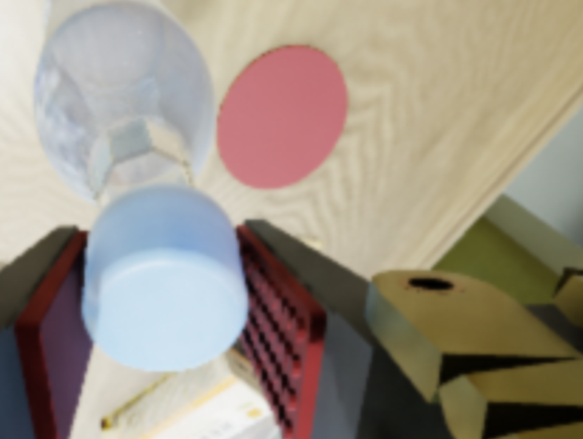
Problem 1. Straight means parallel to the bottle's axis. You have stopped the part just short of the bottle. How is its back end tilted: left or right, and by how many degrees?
Left, 7°
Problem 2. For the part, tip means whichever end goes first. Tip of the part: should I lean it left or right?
Left.
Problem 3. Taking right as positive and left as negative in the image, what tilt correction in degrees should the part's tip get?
-7°
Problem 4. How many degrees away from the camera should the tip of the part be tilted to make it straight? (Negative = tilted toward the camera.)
3°
